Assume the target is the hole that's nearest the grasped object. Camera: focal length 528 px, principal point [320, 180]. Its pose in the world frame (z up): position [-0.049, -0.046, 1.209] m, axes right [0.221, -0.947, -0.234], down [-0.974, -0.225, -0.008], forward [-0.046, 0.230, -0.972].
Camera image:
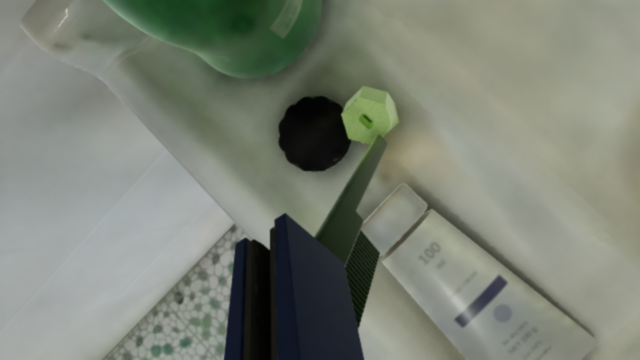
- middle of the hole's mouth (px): [366, 121]
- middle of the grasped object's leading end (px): [381, 140]
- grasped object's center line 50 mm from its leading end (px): [370, 161]
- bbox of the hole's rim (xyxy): [358, 113, 374, 129]
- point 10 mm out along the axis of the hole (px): [365, 126]
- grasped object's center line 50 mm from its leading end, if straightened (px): [376, 170]
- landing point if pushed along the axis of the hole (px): [381, 140]

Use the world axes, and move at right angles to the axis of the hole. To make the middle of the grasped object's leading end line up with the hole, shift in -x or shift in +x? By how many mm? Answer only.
+x, 9.0 mm

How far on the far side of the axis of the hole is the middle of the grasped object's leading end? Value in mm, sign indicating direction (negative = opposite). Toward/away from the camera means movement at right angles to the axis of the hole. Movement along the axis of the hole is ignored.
+9.7

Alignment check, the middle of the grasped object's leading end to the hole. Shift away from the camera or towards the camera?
towards

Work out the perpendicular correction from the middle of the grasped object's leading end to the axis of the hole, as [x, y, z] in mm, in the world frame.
[9.0, 10.8, 5.2]

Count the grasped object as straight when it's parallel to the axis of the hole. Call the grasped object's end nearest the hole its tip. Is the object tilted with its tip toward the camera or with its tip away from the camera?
It's tilted 5° with its tip away from the camera.

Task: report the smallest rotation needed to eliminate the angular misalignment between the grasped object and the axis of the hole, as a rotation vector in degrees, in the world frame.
[4, -5, 1]

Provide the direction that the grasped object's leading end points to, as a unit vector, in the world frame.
[0.28, 0.07, -0.96]

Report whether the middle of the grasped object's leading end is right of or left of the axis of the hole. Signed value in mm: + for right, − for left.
+11.4

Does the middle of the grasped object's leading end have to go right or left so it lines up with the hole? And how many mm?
left, 11.4 mm

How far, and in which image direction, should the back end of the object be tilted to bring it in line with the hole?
5° to the right

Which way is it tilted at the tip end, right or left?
right

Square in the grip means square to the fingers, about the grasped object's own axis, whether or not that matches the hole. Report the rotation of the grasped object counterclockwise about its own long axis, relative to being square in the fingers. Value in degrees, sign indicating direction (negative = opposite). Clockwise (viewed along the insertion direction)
+5
